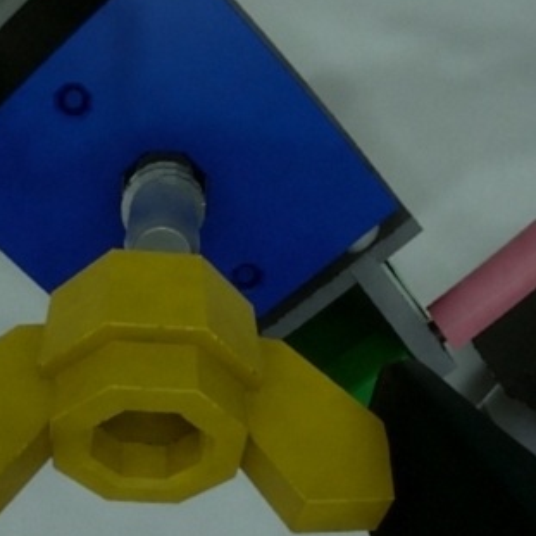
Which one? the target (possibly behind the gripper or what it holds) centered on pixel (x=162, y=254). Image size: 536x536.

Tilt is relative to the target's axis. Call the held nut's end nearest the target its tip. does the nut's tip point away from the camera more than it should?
no

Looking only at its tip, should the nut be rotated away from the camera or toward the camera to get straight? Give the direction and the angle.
Away from the camera, 10°

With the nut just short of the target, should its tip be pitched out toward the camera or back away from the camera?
Back away from the camera

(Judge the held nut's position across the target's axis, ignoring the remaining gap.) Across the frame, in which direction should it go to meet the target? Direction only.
right

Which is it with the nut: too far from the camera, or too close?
Too far from the camera, 2.3 mm.
